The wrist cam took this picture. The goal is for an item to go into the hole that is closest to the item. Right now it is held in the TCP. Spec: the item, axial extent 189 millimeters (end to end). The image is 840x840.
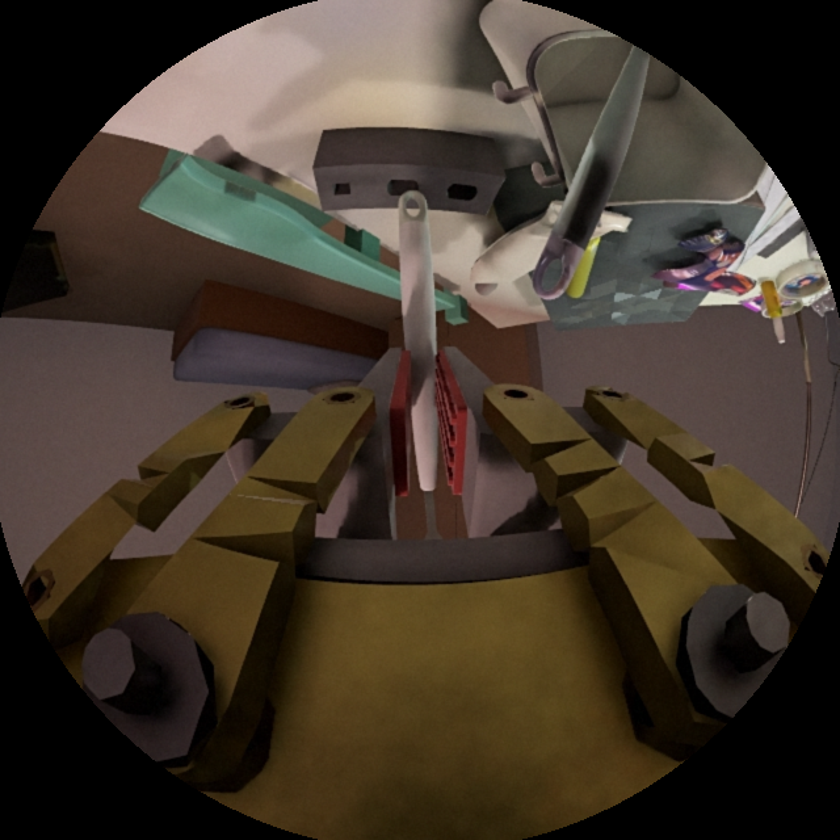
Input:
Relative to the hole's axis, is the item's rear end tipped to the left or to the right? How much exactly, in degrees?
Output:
Right, 1°
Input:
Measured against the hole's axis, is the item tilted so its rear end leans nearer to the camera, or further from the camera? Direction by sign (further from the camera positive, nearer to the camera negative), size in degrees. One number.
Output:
1
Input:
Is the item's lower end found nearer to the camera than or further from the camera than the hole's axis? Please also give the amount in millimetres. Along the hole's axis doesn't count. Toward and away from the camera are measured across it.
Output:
Nearer, 7.8 mm
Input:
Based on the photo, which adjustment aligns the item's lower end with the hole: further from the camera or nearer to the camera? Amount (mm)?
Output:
Further, 7.8 mm
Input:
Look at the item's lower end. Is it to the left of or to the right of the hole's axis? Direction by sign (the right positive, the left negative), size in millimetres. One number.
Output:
4.5
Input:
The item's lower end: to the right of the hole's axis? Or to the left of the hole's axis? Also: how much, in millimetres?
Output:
Right, 4.5 mm
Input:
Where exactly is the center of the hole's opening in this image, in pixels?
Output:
[402, 187]
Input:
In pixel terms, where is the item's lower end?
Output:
[411, 192]
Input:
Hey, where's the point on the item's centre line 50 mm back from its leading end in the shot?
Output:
[416, 275]
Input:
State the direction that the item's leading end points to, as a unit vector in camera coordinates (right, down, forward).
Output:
[-0.05, -1.00, 0.02]
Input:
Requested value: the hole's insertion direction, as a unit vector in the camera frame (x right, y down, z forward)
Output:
[-0.04, -1.00, 0.03]
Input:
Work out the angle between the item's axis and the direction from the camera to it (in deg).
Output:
45°
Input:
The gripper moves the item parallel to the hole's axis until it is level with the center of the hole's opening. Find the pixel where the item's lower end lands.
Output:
[411, 177]
